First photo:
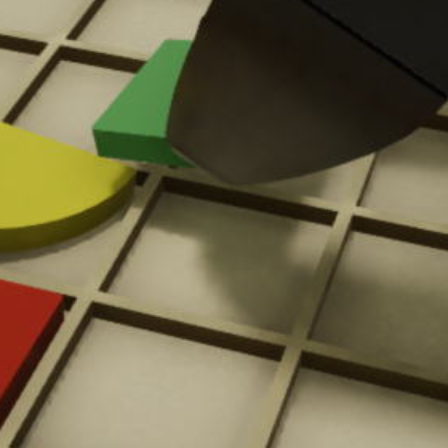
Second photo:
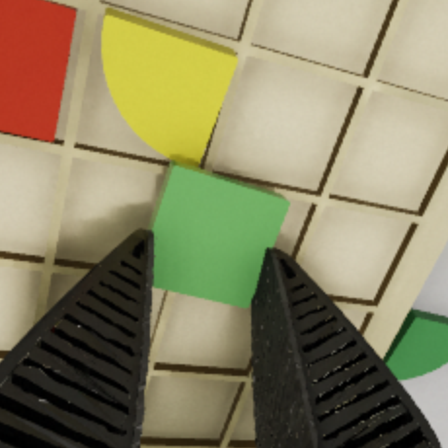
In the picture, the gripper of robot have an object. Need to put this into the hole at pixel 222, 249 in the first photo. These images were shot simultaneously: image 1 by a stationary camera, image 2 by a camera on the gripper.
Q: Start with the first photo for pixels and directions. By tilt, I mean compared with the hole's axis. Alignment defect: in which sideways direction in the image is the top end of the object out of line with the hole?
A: Left

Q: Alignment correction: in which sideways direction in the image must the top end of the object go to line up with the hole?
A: Right

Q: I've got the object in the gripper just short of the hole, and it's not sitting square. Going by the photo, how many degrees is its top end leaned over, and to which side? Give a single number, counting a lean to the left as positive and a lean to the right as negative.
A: 10°

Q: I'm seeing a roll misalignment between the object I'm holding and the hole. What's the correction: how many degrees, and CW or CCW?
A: 6° CCW

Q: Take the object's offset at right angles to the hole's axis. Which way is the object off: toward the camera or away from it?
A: Away from the camera, 18 mm.

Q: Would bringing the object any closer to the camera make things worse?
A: No

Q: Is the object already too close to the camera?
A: No

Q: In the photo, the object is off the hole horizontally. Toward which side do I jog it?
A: The right side

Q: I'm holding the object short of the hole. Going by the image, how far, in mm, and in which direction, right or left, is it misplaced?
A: 2 mm, left

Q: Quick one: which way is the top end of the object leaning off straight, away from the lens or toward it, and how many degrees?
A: Away from the lens, 3°

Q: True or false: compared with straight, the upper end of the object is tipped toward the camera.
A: False

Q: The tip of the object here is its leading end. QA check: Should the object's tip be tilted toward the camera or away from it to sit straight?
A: The tip should be tilted 3° away from the camera.
